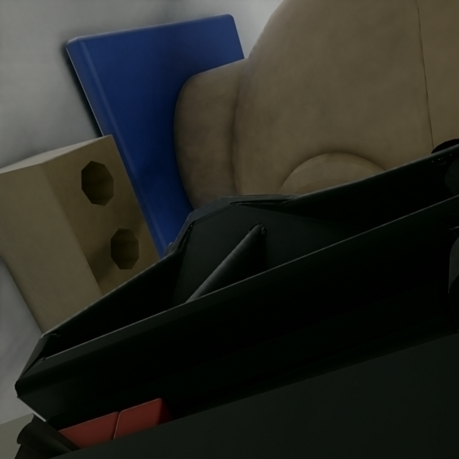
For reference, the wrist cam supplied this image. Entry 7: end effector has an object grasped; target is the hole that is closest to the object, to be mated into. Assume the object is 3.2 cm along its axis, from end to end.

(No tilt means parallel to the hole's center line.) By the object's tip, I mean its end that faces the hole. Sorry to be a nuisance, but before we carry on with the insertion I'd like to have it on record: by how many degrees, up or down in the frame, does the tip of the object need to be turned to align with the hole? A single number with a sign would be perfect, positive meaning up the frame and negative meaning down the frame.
+10°

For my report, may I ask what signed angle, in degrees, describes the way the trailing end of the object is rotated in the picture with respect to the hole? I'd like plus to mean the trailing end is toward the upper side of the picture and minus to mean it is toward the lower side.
+10°

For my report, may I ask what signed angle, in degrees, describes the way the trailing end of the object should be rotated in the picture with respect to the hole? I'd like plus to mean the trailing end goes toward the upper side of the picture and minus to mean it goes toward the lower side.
-10°

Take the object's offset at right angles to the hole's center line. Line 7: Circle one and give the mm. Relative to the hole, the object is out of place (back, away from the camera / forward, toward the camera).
Back, away from the camera, 5.2 mm

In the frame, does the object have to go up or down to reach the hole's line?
It has to go up in the frame.

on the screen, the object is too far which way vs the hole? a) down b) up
a
